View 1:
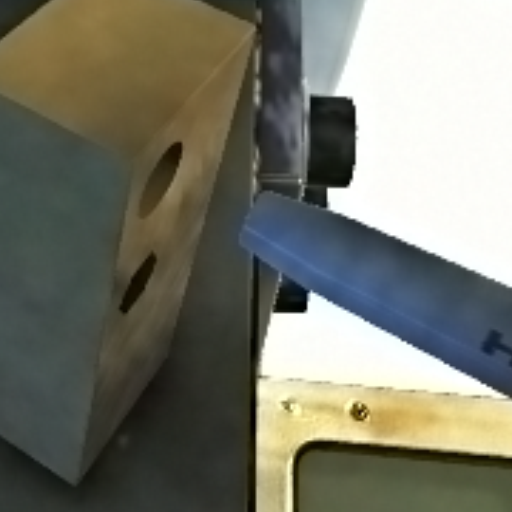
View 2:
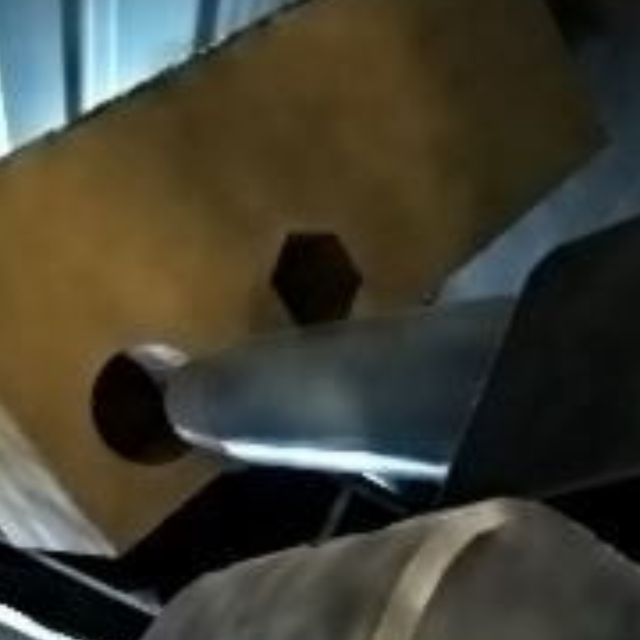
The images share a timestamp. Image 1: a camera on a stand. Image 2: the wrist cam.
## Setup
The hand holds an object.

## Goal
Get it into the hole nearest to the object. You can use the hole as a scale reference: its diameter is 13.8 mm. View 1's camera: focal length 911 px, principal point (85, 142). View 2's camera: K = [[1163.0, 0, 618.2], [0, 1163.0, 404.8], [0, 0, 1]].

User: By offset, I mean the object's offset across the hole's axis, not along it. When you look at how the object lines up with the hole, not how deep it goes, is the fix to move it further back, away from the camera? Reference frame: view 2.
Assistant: Yes

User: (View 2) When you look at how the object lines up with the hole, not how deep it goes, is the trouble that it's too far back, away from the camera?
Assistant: No

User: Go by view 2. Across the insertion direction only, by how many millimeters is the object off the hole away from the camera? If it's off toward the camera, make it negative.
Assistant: -1.6 mm

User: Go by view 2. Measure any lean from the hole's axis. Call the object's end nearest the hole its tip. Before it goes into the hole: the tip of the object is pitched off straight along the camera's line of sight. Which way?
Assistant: Away from the lens

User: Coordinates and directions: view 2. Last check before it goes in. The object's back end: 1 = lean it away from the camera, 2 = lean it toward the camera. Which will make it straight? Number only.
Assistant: 1
